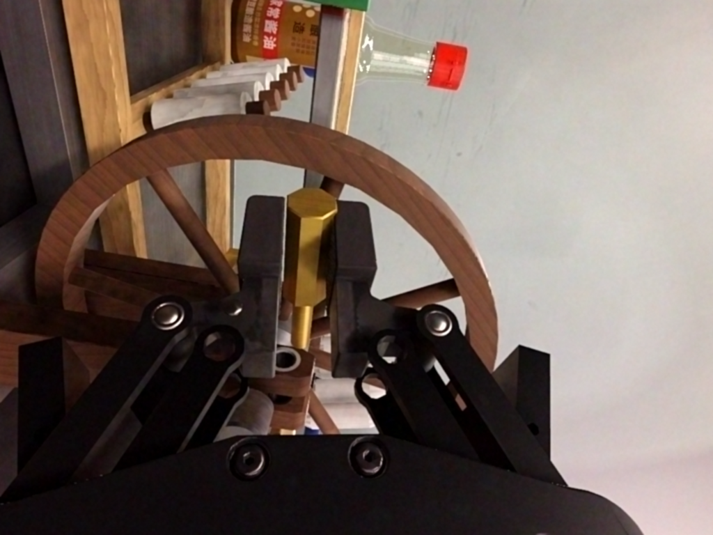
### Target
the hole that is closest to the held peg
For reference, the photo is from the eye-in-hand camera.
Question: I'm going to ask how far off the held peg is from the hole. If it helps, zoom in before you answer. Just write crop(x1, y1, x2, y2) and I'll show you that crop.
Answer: crop(220, 240, 380, 400)
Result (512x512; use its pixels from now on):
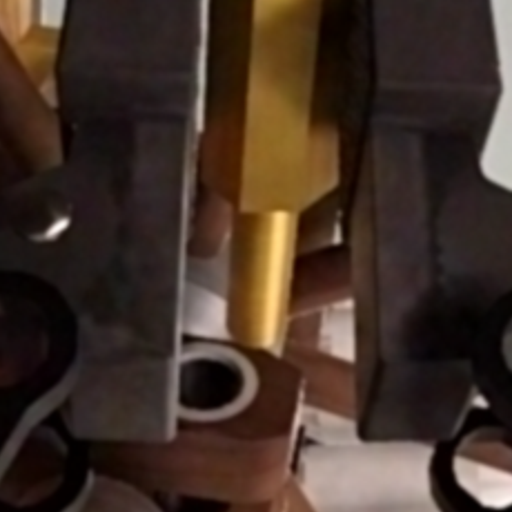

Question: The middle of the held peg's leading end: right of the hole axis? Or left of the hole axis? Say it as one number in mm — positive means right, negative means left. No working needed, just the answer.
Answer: 4

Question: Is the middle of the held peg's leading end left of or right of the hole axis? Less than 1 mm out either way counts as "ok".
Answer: right

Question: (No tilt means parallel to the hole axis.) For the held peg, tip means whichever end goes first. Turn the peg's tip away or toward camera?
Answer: toward

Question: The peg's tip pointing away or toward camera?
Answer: away

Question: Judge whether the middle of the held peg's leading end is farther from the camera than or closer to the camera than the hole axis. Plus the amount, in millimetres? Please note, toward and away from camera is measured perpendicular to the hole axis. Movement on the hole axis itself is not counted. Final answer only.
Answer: farther, 2 mm

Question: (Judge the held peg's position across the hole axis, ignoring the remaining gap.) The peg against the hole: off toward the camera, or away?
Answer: away
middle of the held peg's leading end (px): (254, 329)
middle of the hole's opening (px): (203, 381)
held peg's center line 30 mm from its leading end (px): (277, 65)
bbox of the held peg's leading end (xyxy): [224, 305, 284, 354]
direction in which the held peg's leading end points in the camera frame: [-0.14, 0.72, 0.68]
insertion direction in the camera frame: [-0.12, 0.83, 0.54]
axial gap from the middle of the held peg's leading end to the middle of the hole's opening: 4 mm
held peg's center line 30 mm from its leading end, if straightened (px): (278, 19)
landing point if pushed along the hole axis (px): (251, 368)
